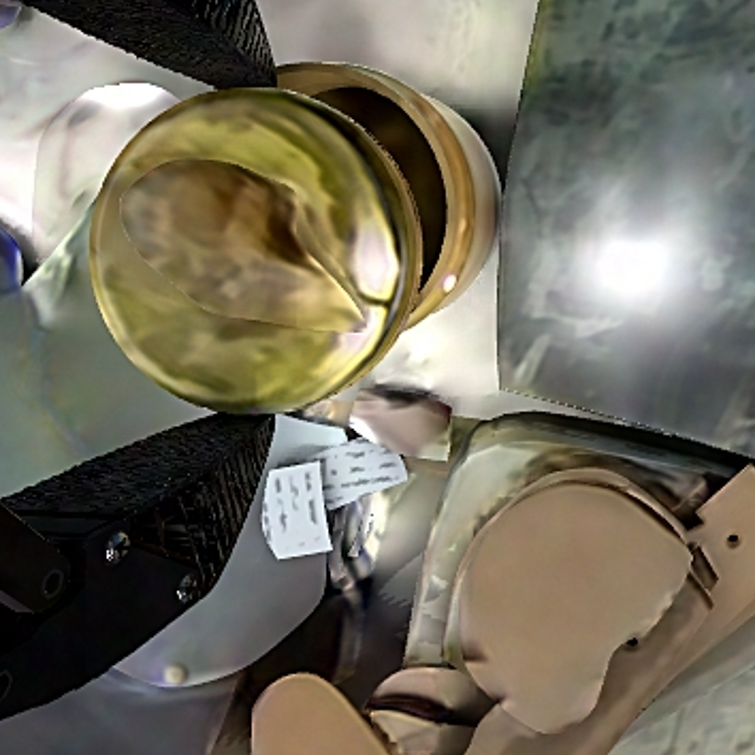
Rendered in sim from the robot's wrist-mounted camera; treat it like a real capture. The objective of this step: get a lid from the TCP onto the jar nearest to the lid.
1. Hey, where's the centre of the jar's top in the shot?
[312, 209]
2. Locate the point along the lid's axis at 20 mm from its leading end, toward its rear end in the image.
[225, 251]
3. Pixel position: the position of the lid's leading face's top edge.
[247, 94]
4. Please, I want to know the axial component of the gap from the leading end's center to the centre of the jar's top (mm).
8.5
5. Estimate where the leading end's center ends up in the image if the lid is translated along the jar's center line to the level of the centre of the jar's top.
[281, 249]
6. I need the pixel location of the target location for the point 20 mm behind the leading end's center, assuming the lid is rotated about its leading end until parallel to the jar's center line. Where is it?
[226, 259]
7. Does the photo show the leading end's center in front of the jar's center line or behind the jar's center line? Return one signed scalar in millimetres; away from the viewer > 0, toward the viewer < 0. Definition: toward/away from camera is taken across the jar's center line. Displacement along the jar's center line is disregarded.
10.9
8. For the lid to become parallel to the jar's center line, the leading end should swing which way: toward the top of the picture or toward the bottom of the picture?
Up
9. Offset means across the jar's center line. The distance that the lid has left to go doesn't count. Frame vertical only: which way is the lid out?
Toward the bottom
